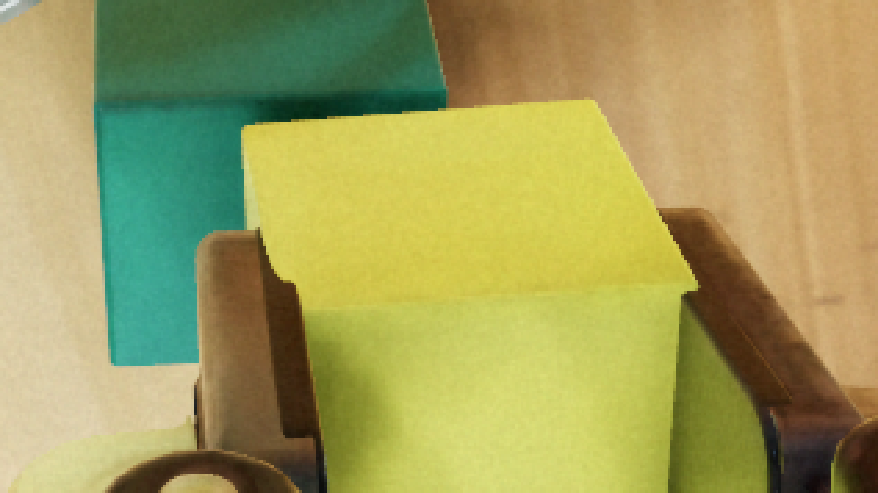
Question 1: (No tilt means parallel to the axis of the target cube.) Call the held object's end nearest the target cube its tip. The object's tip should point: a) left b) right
b
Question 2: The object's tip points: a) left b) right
a
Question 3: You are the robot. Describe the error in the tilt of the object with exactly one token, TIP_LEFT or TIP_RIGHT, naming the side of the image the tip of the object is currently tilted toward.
TIP_LEFT
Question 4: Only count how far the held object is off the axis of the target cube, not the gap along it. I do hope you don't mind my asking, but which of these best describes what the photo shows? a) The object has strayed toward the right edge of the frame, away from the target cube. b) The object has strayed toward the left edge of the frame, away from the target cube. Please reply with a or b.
a
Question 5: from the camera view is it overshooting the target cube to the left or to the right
to the right
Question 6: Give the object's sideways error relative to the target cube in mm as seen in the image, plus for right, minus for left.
+12.0 mm
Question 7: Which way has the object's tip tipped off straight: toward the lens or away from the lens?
Away from the lens, by 10°.
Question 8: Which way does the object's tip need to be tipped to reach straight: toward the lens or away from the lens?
Toward the lens, by 10°.
